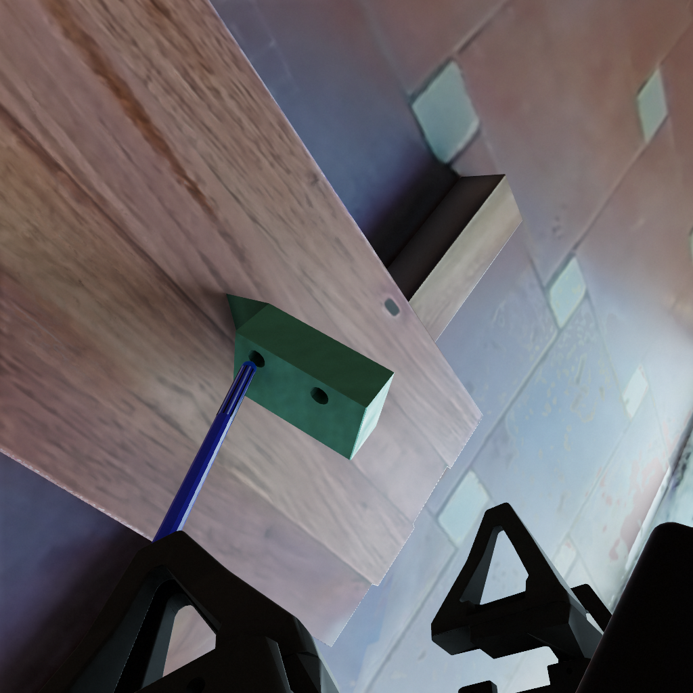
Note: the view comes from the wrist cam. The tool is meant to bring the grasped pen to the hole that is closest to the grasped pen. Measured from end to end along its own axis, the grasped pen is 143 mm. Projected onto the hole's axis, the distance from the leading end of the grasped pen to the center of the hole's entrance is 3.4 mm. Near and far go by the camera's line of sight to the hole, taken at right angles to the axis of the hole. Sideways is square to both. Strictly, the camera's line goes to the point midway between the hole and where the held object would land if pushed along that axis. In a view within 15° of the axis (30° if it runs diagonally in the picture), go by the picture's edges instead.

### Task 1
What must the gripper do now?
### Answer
Swing the grasped pen's back end 13 deg toward the top of the picture and 19 deg to the far side, pivoting on its leading end. Move the grasped pen 2 mm to the near side. Then guide it straight in.
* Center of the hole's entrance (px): (256, 358)
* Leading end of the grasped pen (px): (250, 365)
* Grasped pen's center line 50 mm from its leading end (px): (212, 442)
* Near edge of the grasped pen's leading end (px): (254, 361)
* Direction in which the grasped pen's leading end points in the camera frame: [0.13, -0.54, 0.83]
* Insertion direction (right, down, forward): [0.51, -0.54, 0.67]
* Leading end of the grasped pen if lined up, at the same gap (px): (251, 363)
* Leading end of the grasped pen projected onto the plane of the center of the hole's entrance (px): (254, 361)
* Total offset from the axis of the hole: 2 mm
